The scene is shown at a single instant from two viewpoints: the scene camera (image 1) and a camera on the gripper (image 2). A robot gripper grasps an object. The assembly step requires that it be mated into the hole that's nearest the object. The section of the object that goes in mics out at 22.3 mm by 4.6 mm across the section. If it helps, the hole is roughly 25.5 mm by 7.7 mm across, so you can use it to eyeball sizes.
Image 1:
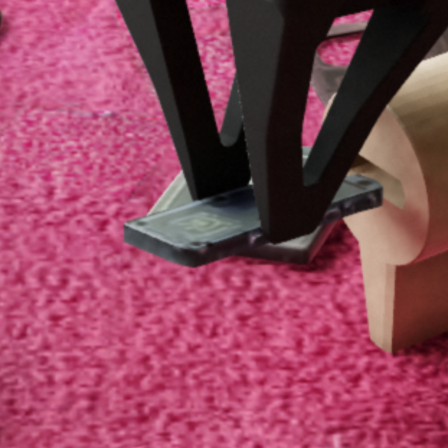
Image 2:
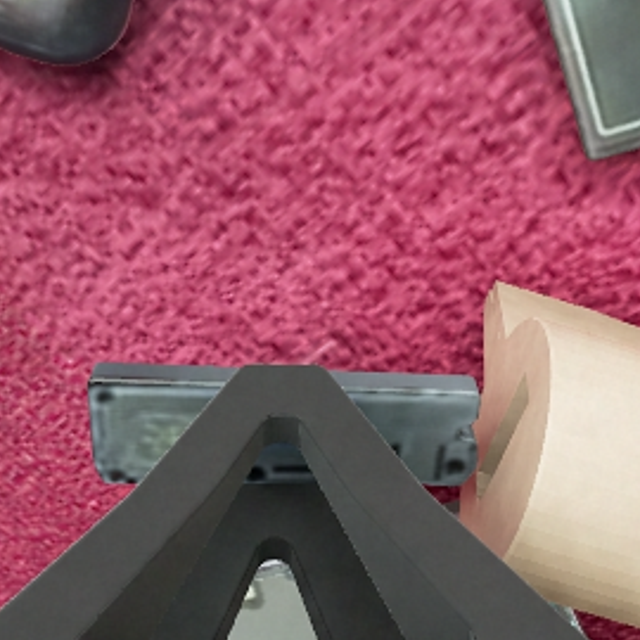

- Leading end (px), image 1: (358, 181)
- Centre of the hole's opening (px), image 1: (373, 177)
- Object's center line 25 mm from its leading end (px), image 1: (285, 205)
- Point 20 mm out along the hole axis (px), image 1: (304, 202)
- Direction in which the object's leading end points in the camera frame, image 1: [0.64, -0.22, 0.73]
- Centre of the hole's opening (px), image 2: (500, 440)
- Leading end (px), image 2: (479, 432)
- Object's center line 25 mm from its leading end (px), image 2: (337, 430)
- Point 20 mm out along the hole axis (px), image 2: (393, 408)
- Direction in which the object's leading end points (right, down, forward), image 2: [0.99, 0.05, 0.10]
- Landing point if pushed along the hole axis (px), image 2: (501, 439)
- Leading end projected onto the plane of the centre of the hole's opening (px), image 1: (372, 176)

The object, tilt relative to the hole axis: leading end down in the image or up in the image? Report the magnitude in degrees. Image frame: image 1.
1° down

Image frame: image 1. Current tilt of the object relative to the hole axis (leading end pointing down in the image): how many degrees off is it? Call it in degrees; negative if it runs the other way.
1

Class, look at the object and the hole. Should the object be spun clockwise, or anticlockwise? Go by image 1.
clockwise

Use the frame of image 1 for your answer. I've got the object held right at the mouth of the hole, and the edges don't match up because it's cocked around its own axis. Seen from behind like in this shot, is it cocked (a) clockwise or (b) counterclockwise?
b

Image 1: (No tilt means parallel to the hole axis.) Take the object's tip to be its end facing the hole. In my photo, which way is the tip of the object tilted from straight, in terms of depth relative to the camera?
Away from the camera

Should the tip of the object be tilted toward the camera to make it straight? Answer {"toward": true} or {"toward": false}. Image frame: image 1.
{"toward": true}

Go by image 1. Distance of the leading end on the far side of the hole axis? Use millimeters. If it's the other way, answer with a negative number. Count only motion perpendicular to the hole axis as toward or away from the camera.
0.3
